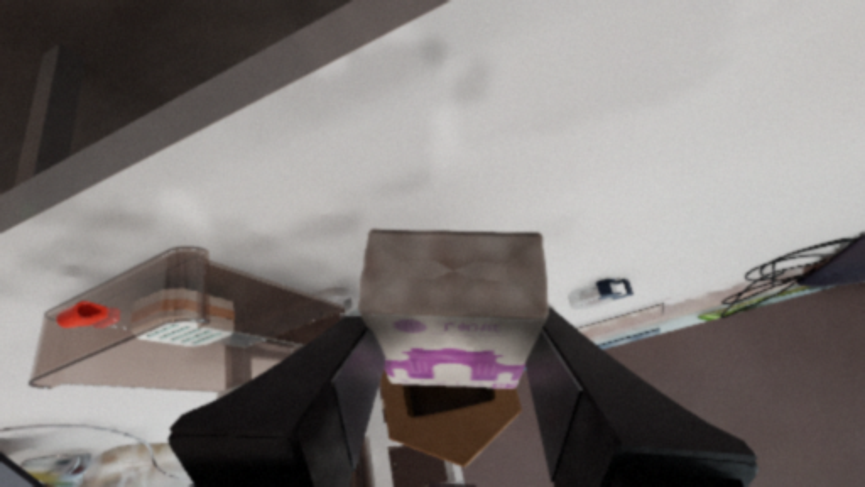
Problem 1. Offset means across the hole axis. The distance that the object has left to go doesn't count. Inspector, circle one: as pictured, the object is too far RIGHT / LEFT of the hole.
Right
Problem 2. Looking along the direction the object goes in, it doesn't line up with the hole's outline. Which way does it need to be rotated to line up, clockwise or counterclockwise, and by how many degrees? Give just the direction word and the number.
counterclockwise 14
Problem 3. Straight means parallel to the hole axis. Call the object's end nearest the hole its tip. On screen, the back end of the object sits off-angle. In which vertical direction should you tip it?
Down
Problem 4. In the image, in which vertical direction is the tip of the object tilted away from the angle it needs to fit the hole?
Down
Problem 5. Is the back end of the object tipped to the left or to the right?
right
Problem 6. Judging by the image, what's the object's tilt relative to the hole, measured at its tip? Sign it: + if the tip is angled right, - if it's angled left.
-2°
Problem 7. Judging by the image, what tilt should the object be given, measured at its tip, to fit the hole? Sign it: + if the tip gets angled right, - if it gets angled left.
2°
